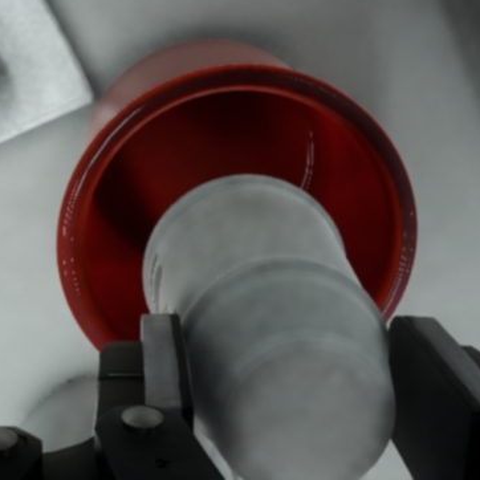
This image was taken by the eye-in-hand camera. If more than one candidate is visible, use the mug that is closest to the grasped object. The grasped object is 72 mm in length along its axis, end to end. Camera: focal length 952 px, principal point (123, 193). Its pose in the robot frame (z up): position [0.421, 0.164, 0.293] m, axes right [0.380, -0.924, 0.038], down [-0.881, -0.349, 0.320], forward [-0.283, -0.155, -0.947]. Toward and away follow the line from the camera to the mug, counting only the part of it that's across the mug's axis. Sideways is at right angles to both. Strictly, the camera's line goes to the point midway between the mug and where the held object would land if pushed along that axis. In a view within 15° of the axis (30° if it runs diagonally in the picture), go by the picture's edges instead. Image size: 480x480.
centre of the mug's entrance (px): (236, 246)
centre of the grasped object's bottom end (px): (243, 271)
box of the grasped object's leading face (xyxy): [143, 174, 343, 364]
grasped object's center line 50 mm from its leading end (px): (283, 366)
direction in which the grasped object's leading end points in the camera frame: [-0.02, -0.25, 0.97]
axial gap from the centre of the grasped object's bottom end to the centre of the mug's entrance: 25.8 mm
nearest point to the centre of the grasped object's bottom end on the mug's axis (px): (253, 288)
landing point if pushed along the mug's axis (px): (227, 231)
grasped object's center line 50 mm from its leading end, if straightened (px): (288, 385)
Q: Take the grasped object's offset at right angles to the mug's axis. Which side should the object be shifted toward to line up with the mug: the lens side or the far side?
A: the far side
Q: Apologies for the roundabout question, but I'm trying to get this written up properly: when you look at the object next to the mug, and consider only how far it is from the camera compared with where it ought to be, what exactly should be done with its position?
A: Move it farther from the camera
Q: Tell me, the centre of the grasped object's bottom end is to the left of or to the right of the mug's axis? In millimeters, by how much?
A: left, 0.6 mm
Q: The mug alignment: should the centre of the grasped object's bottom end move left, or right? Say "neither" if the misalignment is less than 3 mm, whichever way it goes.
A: neither
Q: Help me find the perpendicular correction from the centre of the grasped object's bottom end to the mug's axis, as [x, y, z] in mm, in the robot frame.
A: [-3.0, -3.8, 0.0]
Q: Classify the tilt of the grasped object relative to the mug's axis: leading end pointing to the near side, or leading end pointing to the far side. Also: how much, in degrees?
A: far side, 4°
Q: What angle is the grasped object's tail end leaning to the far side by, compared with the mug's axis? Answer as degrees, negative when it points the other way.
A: -4
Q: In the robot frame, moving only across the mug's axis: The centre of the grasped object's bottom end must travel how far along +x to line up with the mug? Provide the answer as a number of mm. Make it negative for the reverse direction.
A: -3.0
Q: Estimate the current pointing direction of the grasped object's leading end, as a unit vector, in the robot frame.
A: [-0.06, -0.05, -1.00]
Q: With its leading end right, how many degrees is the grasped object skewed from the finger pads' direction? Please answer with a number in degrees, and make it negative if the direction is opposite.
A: 0
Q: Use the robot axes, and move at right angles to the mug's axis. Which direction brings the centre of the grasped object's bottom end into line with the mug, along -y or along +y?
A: -y
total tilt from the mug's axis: 4°
